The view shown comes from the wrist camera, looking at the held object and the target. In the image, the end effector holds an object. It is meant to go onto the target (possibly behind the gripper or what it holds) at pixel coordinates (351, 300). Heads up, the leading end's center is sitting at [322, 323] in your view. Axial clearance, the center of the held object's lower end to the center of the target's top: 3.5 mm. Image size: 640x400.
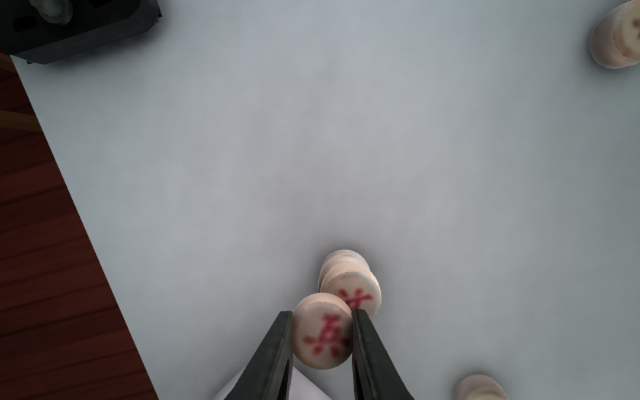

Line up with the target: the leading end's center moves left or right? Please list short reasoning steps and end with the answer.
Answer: Leading end at [322, 323], target at [351, 300]
Gap along the axis ≈ 3.5 mm
Pushed straight on, it lands at [322, 317]
Its miss has a component of 30.2 px left
Scale that way ≈ 2.34 px/mm
Offset = 30.2 / 2.34 = 12.9 mm
Answer: right
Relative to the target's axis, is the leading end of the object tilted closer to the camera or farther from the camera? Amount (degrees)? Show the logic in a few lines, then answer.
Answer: If it were straight, the object would be seen about 36° from end-on
It's seen about 26° from end-on
Its back end leans 36 - 26 = 10° closer to the camera, so its leading end points farther from the camera
Answer: 10° farther
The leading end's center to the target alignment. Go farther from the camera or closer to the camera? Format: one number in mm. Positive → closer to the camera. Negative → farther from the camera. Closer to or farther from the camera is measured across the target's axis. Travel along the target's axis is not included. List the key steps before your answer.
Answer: Leading end at [322, 323], target at [351, 300]
Gap along the axis ≈ 3.5 mm
Pushed straight on, it lands at [322, 317]
Its miss has a component of 15.1 px farther from the camera
Scale that way ≈ 2.15 px/mm
Offset = 15.1 / 2.15 = 7.0 mm
Answer: 7.0
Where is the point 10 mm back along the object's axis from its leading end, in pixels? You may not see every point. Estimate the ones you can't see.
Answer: [322, 336]
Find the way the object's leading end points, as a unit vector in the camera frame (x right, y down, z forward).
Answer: [0.03, 0.03, 1.00]
